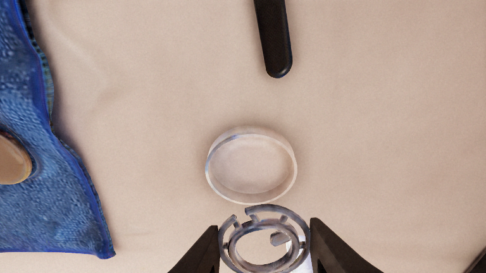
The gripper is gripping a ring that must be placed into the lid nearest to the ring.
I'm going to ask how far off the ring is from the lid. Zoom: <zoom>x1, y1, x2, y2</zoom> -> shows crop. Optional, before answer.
<zoom>140, 73, 340, 273</zoom>
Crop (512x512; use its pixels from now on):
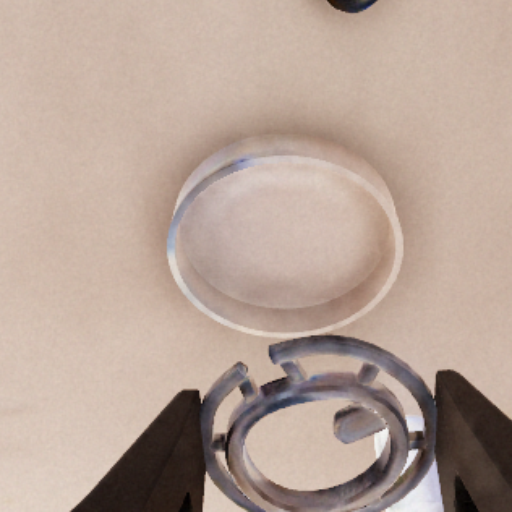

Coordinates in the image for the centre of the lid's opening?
[284, 255]

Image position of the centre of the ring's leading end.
[312, 430]

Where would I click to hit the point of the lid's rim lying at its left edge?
[174, 257]

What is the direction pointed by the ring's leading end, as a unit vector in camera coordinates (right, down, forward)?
[0.03, -0.42, 0.91]

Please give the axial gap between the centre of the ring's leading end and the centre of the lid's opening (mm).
37.0

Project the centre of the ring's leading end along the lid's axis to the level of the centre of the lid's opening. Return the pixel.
[305, 274]

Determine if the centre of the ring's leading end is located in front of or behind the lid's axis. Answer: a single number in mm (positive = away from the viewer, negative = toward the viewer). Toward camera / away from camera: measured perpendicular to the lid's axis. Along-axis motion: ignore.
5.2

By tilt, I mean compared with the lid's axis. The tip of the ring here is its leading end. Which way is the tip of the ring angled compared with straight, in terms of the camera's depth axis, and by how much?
Away from the camera, 8°

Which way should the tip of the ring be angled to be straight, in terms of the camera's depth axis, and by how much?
Toward the camera, 8°

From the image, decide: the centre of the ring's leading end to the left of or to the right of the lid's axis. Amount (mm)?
4.1 mm right

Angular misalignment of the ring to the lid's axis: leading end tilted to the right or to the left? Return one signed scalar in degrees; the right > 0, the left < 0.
1
